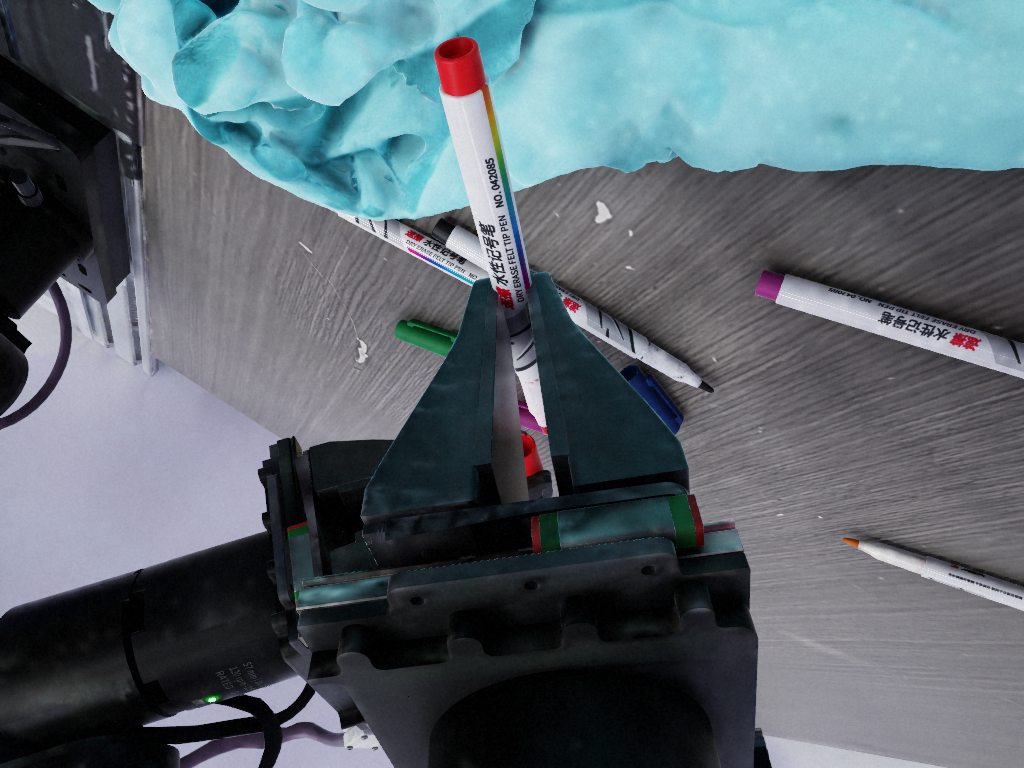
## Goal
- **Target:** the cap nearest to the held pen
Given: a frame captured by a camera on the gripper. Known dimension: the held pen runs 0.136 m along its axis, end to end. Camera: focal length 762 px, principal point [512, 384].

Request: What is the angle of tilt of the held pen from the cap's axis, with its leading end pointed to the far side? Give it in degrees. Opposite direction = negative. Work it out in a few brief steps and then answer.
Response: If it were straight, the held pen would be seen about 34° from end-on
It's seen about 34° from end-on
Its rear end leans 34 - 34 = 0°
Answer: 0
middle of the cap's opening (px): [519, 446]
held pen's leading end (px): [547, 433]
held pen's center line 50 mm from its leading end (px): [524, 337]
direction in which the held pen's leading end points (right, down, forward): [0.16, 0.59, 0.79]
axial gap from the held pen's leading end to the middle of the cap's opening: 6.1 mm
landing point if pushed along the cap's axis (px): [549, 443]
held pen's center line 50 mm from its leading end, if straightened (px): [524, 336]
